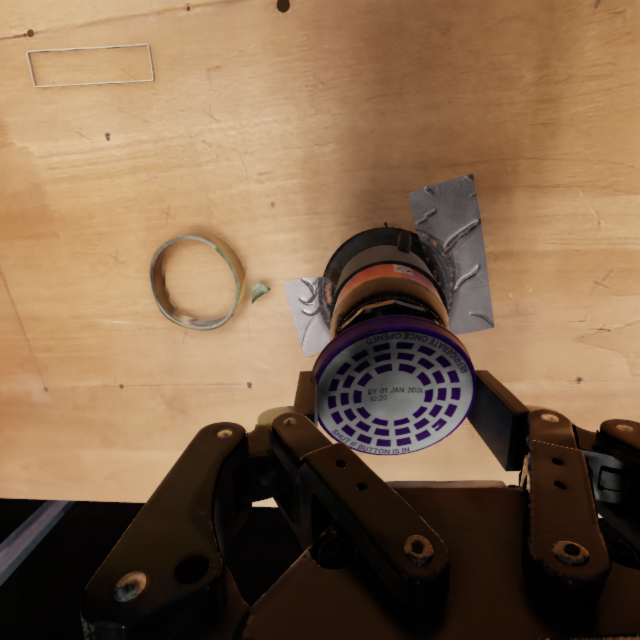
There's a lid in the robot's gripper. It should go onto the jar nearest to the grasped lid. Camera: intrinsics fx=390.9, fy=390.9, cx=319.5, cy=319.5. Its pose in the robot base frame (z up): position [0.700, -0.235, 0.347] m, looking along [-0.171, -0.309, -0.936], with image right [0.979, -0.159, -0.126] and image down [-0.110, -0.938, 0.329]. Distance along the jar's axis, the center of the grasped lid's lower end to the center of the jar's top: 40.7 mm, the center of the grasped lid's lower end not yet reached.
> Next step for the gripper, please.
Swing the lid's back end 5.7° left and 10.8° closer to the camera, pivoting on its leading end. Shift the lid 1.6 mm right and 7.1 mm farther from the camera. Then push it straight on.
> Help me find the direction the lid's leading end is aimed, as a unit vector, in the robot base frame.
[-0.10, 0.19, -0.98]
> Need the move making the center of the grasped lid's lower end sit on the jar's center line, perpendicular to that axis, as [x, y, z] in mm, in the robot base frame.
[1.5, -7.1, 0.0]
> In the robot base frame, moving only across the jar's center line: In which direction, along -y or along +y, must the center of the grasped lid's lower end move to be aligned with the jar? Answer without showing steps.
-y
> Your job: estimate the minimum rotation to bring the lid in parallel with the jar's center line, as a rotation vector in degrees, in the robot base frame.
[-11, -6, 0]
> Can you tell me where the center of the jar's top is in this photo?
[391, 359]
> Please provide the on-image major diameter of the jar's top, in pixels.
118
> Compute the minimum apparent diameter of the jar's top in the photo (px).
105
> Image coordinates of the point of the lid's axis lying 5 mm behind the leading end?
[392, 393]
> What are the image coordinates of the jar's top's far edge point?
[396, 409]
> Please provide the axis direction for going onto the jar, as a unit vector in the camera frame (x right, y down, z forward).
[0.13, -0.33, 0.94]
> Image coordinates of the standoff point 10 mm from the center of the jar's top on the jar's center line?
[392, 367]
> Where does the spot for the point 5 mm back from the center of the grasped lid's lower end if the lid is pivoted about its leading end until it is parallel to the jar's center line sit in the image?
[390, 391]
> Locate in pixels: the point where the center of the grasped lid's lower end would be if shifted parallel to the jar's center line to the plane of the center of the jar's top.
[387, 346]
